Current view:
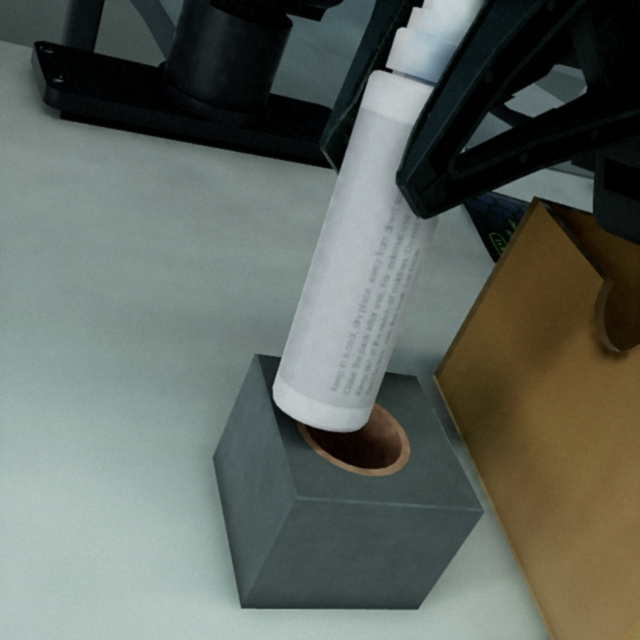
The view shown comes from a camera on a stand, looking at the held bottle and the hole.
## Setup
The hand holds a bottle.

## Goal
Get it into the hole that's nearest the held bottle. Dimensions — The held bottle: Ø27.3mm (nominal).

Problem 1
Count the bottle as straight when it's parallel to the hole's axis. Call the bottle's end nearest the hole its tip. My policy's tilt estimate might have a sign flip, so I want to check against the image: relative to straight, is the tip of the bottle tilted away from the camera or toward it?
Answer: The tip is tilted toward the camera.
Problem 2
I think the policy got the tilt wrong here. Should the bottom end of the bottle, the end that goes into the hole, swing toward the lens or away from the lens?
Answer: away
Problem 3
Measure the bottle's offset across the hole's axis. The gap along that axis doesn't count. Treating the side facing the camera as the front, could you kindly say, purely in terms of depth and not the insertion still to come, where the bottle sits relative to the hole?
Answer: In front of it
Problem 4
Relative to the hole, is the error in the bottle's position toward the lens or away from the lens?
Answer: Toward the lens
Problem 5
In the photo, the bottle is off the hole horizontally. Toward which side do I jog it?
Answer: The right side
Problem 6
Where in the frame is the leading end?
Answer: (318, 410)
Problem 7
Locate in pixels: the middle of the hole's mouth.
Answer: (353, 429)
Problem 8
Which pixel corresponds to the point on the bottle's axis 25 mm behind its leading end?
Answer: (345, 327)
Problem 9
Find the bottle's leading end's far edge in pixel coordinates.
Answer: (328, 394)
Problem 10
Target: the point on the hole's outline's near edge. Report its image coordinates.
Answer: (339, 460)
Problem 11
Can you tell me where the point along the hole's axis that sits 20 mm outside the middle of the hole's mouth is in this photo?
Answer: (380, 376)
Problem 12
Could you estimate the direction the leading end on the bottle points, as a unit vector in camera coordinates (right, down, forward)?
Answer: [-0.29, 0.91, 0.30]
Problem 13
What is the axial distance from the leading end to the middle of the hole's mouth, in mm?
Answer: 5
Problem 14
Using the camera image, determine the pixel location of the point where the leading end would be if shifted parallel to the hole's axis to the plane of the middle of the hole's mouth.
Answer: (311, 423)
